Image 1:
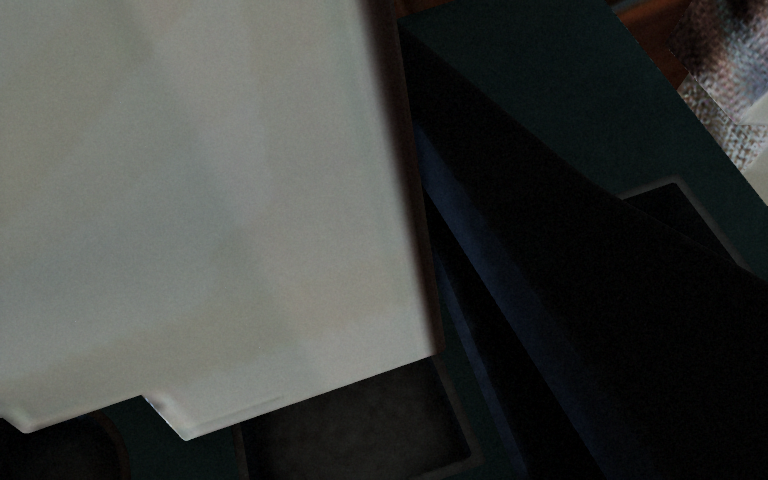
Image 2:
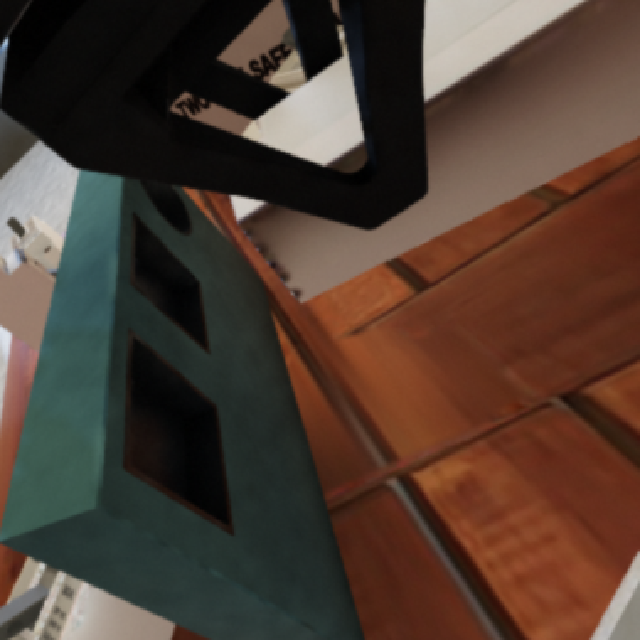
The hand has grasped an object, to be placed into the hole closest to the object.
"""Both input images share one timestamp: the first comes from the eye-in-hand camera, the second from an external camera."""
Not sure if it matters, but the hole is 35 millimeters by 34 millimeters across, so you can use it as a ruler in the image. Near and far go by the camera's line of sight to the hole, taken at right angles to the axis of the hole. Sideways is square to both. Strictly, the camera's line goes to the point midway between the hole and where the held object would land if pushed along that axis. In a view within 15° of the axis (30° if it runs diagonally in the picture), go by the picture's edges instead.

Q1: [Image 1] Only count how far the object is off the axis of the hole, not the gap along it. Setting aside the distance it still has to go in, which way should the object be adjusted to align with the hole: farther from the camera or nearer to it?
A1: Nearer
